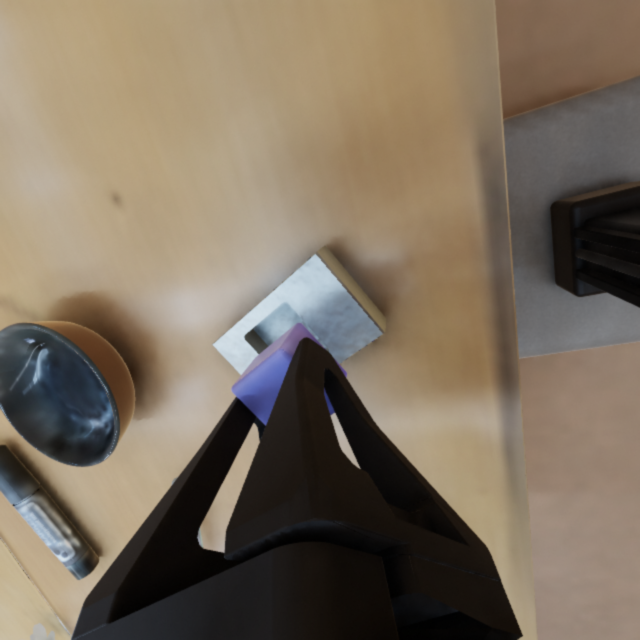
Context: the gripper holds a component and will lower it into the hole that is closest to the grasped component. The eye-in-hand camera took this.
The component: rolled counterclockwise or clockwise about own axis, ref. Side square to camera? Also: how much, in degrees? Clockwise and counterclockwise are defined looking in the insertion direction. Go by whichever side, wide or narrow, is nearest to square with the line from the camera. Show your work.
Across its leading end, its midline runs from (276, 339) to (324, 390)
Square to the camera, that would run from (269, 349) to (332, 381)
So it's rolled about 23° clockwise
Answer: clockwise, 23°
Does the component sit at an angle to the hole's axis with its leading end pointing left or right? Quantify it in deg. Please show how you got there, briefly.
Leading end at (300, 365)
10 mm back along its center line: (294, 377)
If it were straight, that would be at (294, 377)
The difference has a component of 0.4 px right
At about 2.44 px/mm, that's 0.4 / 2.44 = 0.2 mm
Its tail end leans asin(0.2 / 10) = 1° that way, so its leading end points left
Answer: left, 1°
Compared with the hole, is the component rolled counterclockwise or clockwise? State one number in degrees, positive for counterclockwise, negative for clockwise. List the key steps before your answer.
Across its leading end, its midline runs from (276, 339) to (324, 390)
Matched to the hole, that would run from (276, 339) to (323, 390)
So it's rolled about 1° counterclockwise
Answer: +1
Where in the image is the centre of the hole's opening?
(285, 344)
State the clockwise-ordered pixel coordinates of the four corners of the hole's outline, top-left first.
(242, 336), (285, 300), (331, 352), (286, 384)
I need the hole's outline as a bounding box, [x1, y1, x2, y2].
[242, 300, 331, 384]
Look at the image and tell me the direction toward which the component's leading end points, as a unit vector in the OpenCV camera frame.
[0.19, -0.35, 0.92]
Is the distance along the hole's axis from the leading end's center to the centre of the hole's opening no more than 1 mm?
no
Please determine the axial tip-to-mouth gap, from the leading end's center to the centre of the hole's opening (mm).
15.8 mm
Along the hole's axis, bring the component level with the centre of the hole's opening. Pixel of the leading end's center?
(309, 349)
